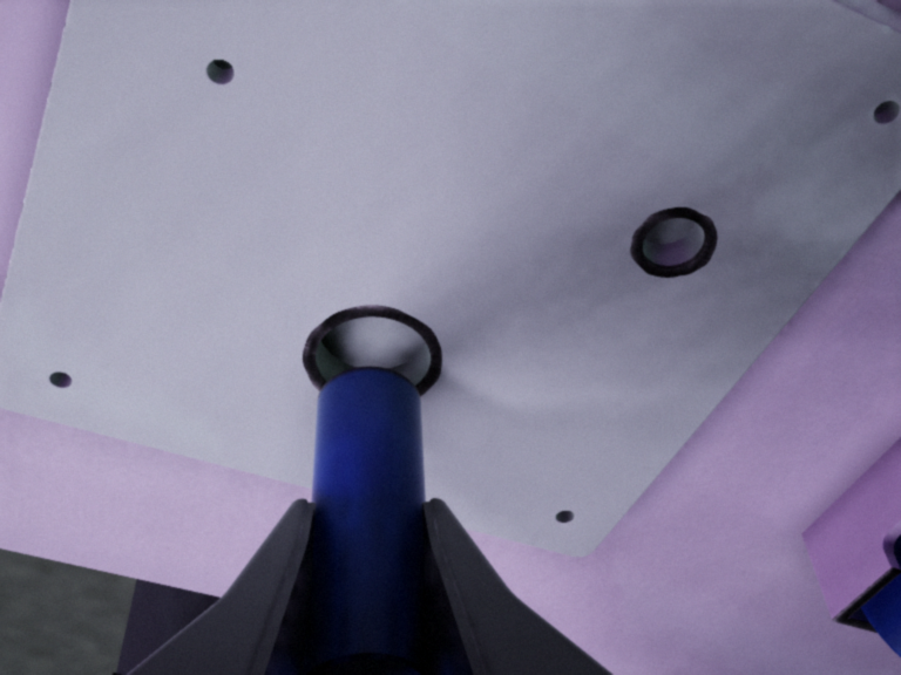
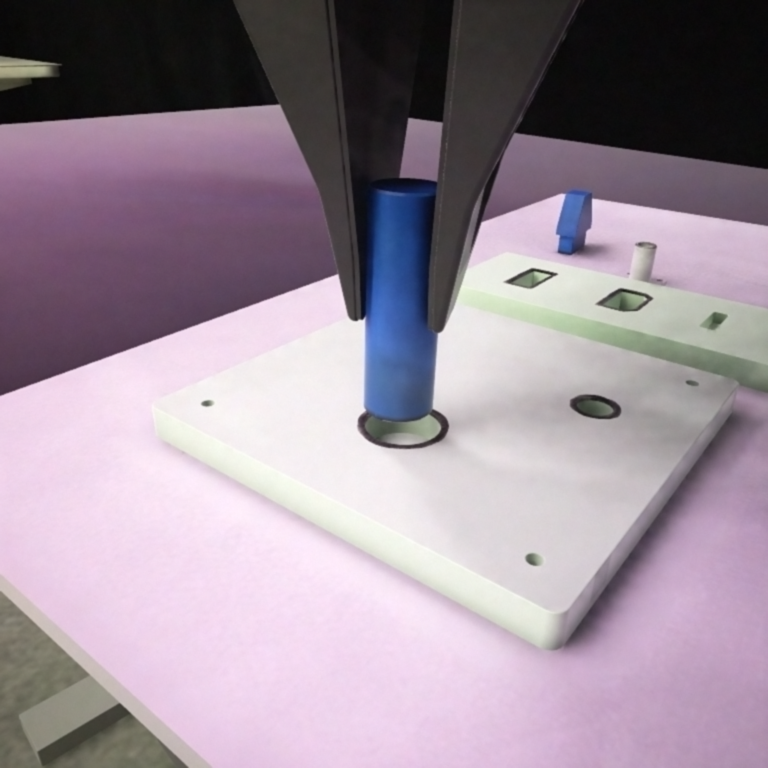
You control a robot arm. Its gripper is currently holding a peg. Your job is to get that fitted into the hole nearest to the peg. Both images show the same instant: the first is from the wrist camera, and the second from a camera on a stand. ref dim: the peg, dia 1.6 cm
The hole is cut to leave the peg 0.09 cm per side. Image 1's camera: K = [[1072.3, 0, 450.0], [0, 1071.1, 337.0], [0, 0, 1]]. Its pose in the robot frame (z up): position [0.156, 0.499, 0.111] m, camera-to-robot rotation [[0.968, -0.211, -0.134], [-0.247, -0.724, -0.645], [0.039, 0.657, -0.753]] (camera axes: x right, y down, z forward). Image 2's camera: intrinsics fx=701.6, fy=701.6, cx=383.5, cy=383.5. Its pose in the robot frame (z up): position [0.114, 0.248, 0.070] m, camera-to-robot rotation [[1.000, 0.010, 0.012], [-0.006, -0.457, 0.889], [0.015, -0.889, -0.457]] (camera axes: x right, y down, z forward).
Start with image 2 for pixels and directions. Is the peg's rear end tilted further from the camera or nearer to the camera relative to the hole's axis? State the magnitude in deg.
Further, 0.2°
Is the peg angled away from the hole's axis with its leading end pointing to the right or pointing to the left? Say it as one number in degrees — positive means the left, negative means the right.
0.9
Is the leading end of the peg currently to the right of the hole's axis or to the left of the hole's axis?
Left
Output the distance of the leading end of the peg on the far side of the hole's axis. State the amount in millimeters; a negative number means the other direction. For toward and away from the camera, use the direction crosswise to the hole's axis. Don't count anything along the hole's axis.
-2.7
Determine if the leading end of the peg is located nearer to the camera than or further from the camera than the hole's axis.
Nearer
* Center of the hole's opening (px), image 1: [373, 360]
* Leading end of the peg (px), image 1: [369, 402]
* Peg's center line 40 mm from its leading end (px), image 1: [368, 623]
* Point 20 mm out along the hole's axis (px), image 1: [371, 455]
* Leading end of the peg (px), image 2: [398, 406]
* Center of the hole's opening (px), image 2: [402, 424]
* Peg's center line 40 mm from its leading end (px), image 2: [405, 234]
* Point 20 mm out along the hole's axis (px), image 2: [405, 347]
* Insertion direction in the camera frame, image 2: [-0.01, 0.89, 0.46]
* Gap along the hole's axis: 6.3 mm
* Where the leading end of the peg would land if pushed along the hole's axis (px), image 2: [397, 430]
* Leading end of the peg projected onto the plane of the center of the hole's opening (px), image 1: [369, 374]
